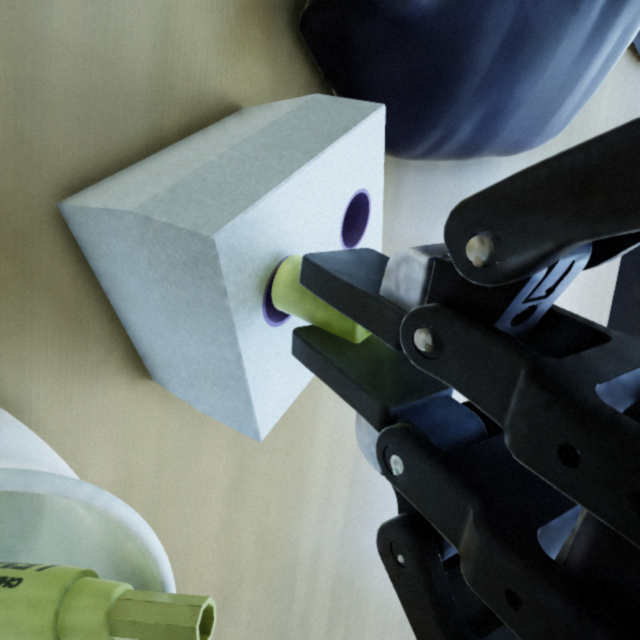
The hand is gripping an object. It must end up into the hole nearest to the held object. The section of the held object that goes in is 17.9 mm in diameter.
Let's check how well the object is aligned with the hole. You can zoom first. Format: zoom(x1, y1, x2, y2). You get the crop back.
zoom(180, 210, 370, 400)
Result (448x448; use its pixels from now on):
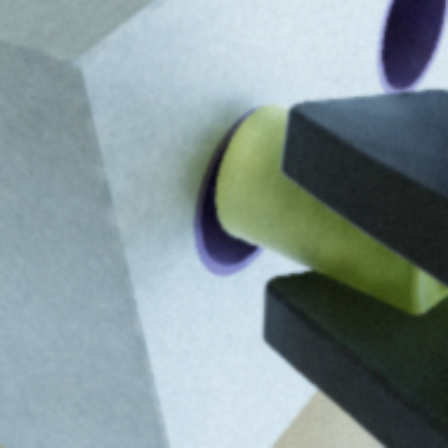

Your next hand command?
Move the object 3 mm down in the image and 6 mm farther from the camera. Then slide it straight in.
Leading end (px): [256, 170]
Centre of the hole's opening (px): [248, 191]
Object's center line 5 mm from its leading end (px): [292, 183]
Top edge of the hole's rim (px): [274, 117]
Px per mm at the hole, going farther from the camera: 4.1

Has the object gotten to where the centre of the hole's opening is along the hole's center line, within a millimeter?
No
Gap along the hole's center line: 3 mm
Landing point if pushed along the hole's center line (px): [232, 162]
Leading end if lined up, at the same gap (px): [271, 200]
